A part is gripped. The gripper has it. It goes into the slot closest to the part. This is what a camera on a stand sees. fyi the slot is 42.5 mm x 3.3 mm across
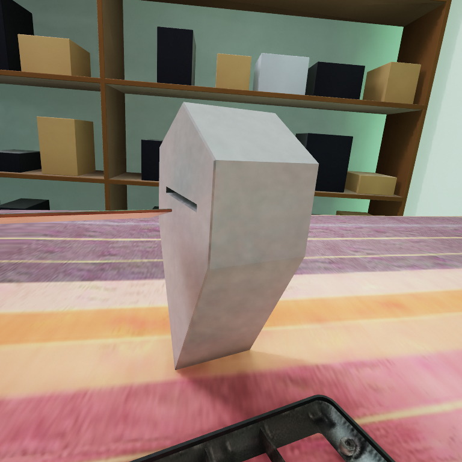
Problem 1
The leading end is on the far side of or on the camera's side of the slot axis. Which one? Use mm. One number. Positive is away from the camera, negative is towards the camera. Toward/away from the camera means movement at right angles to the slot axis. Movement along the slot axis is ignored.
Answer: -2

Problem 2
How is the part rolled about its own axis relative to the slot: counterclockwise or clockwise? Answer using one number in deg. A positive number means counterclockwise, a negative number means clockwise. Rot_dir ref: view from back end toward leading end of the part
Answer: 18

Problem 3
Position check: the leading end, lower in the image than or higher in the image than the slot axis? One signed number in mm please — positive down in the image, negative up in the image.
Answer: 7

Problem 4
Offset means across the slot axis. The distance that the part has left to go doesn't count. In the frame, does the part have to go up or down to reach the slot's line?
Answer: It has to go up in the frame.

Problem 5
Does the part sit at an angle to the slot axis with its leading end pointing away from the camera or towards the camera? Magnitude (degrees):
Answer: towards, 2 deg

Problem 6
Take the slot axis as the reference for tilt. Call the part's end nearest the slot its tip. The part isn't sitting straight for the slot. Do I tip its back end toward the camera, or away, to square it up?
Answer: Toward
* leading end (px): x=159, y=213
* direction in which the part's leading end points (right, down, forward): [0.90, -0.06, 0.44]
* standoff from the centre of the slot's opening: 10 mm
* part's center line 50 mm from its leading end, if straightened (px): x=23, y=219
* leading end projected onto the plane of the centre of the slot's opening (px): x=181, y=212
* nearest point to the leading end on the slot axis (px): x=157, y=198
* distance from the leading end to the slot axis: 7 mm
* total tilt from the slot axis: 2 deg
